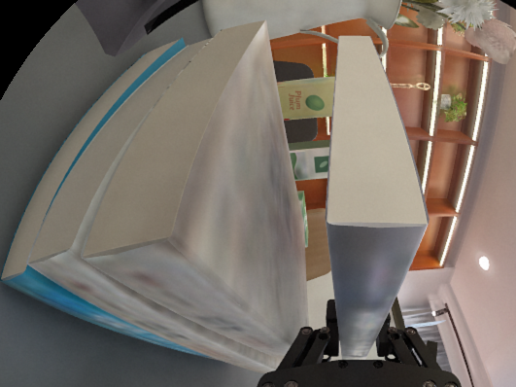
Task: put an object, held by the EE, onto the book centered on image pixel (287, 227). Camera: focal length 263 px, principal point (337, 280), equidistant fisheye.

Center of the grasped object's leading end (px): (341, 225)
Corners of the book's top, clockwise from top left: (266, 18), (304, 226), (311, 359), (169, 239)
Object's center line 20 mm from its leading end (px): (368, 225)
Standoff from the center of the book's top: 37.0 mm
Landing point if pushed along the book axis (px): (291, 229)
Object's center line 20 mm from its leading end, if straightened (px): (368, 223)
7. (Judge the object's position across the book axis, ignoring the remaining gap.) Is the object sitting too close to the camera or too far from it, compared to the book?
Too far
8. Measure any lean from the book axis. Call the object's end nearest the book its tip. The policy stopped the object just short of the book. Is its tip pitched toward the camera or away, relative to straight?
Its tip is pitched away from the camera.
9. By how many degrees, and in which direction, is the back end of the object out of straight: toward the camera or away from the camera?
5°, toward the camera
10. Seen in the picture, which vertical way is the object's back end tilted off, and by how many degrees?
Down, 4°
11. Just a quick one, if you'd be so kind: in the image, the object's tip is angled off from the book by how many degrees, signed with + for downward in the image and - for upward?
-4°
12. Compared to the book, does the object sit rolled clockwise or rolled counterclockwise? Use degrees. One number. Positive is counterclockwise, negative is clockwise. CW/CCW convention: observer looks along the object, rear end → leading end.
-3
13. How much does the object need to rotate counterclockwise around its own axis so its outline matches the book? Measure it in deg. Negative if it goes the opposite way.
3
